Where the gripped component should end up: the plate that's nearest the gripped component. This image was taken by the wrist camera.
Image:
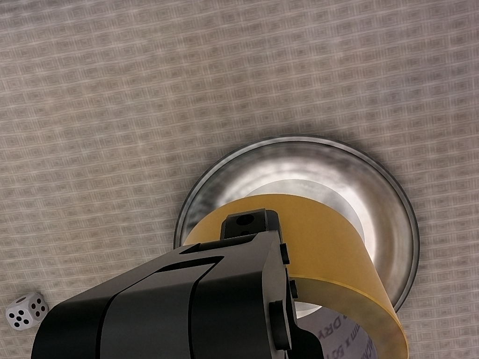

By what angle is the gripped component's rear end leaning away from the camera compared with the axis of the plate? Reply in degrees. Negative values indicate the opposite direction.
+15
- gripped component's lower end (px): (272, 273)
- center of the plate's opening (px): (294, 256)
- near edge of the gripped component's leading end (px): (259, 193)
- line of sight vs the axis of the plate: 26 degrees
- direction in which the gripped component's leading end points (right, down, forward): [0.03, -0.47, 0.88]
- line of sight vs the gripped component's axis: 43 degrees
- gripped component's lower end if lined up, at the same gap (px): (297, 271)
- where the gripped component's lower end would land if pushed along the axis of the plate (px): (271, 258)
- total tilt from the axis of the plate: 15 degrees
